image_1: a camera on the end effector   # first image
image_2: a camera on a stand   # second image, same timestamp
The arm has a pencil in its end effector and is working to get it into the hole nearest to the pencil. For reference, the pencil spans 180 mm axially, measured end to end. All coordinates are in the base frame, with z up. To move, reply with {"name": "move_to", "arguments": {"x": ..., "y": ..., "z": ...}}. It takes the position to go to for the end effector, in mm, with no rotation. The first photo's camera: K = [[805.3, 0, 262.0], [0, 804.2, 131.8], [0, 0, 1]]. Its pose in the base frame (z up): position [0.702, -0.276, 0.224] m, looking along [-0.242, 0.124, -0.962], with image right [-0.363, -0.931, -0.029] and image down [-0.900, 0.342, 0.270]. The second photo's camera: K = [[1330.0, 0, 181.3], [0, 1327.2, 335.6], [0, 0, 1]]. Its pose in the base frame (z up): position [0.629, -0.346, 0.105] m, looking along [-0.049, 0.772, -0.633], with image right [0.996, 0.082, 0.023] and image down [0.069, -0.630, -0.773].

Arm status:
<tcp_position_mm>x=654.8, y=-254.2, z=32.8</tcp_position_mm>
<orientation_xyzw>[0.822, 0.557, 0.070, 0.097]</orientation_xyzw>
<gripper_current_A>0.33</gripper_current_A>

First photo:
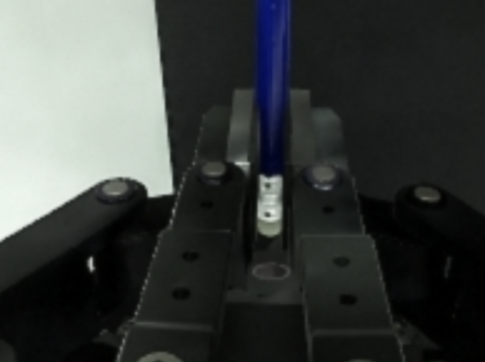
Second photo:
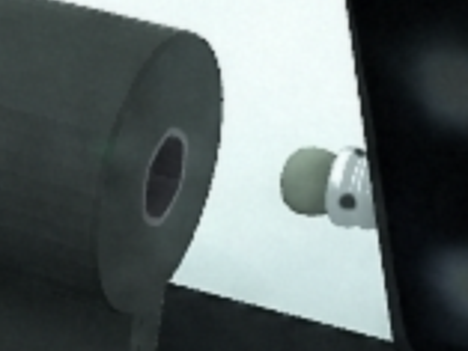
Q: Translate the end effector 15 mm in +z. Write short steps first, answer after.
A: Now at x=654.8, y=-254.2, z=32.8
Move by x=0.0, y=0.0, z=15.0
x: 654.8 + 0.0 = 654.8
y: -254.2 + 0.0 = -254.2
z: 32.8 + 15.0 = 47.8
Final answer: {"name": "move_to", "arguments": {"x": 654.8, "y": -254.2, "z": 47.8}}
